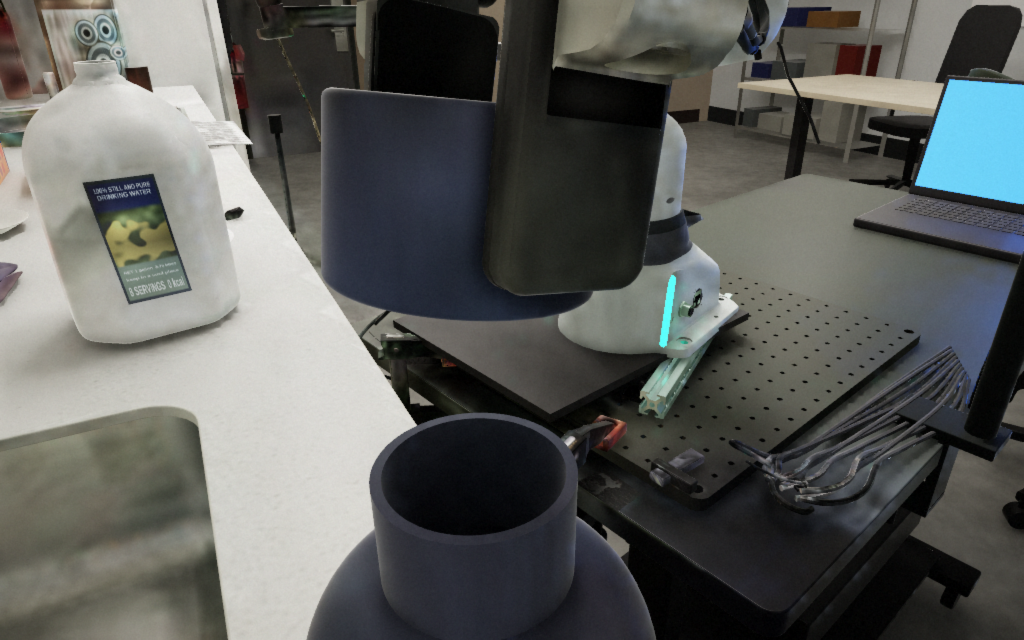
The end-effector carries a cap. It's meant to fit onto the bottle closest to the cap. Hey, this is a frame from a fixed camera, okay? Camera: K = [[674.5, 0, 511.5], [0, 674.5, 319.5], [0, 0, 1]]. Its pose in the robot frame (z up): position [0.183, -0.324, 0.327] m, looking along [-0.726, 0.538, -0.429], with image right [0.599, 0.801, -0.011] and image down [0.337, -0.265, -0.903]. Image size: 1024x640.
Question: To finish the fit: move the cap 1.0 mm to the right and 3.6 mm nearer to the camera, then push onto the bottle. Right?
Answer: Not yet. Tilt the cap's rear end 6.2° to the left and 7.1° nearer to the camera, pivoting on its leading end. Then make that move, and push it straight on.
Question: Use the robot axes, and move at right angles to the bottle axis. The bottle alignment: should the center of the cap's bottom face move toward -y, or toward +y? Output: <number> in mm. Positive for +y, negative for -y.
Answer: -1.0
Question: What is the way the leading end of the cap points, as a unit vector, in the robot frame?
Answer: [0.05, -0.16, -0.99]
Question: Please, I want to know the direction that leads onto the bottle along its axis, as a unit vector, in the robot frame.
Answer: [0.00, 0.00, -1.00]
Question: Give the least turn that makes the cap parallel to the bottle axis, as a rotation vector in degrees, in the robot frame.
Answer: [9, 3, 0]
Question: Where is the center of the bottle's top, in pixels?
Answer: (474, 469)
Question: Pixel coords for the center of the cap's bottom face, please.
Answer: (459, 281)
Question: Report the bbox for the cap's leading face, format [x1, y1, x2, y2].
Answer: [321, 251, 592, 323]
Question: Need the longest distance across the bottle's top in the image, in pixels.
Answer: 210 px
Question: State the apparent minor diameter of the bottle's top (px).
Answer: 132 px
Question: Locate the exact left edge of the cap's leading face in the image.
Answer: (323, 272)
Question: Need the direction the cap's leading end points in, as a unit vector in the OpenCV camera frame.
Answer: [-0.09, 0.95, 0.31]
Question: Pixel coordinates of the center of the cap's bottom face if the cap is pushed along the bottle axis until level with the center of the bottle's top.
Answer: (467, 457)
